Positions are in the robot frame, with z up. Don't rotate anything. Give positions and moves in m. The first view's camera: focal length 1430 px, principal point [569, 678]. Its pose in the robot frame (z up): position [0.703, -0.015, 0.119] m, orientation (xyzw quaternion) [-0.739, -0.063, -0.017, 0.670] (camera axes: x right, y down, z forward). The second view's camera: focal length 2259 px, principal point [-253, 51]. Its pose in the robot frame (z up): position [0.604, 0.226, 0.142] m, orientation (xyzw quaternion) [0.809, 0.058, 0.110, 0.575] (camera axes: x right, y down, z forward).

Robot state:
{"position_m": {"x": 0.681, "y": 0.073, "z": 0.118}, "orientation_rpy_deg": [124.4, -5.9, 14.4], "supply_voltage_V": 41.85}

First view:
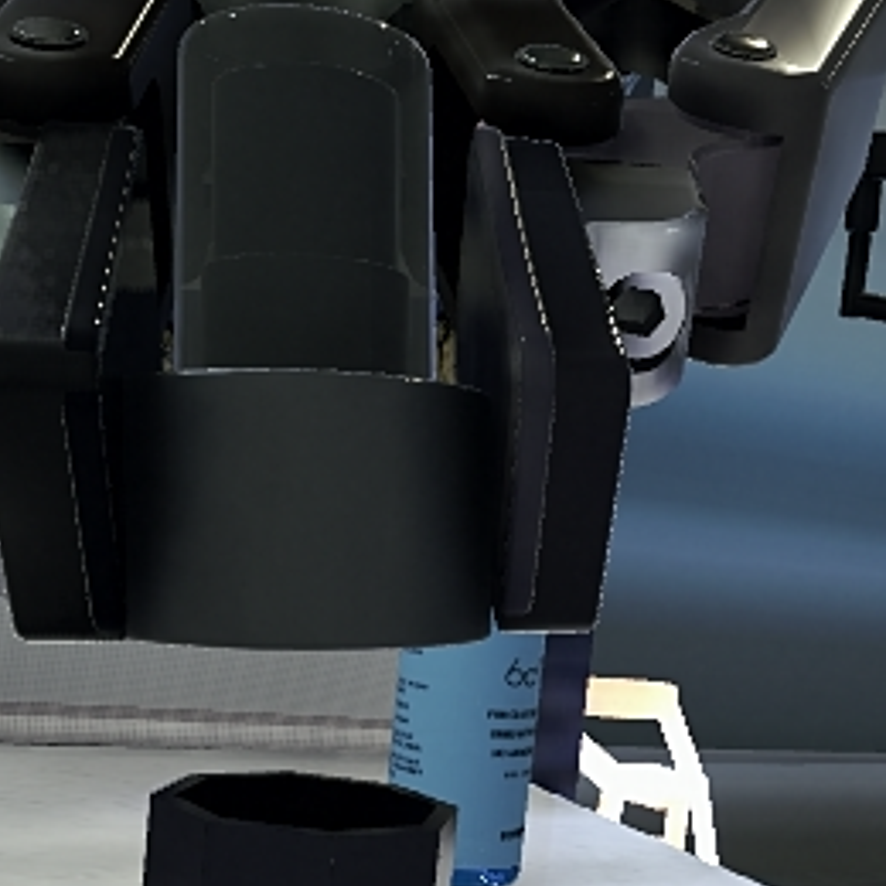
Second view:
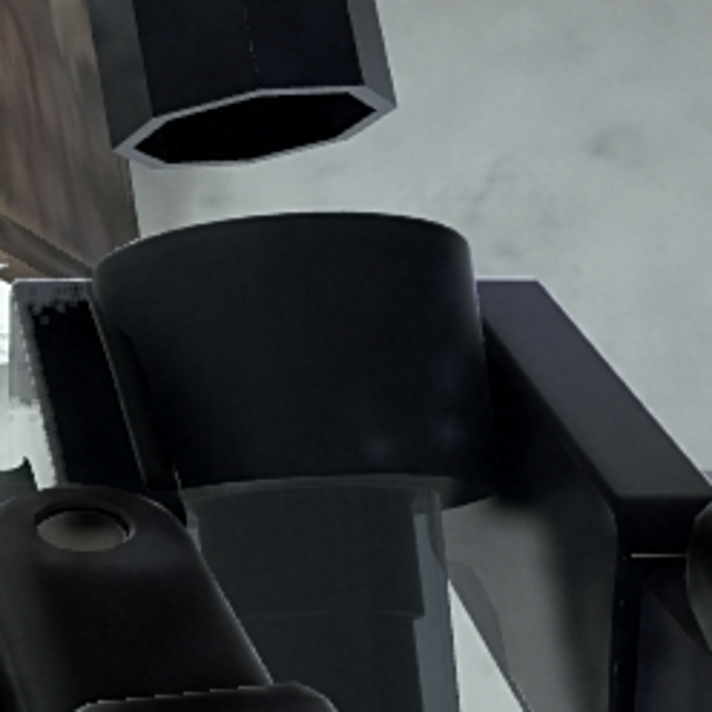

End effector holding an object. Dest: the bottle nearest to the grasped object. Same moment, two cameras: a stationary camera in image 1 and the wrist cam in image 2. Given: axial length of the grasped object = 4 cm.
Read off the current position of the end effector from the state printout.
{"x": 0.681, "y": 0.073, "z": 0.118}
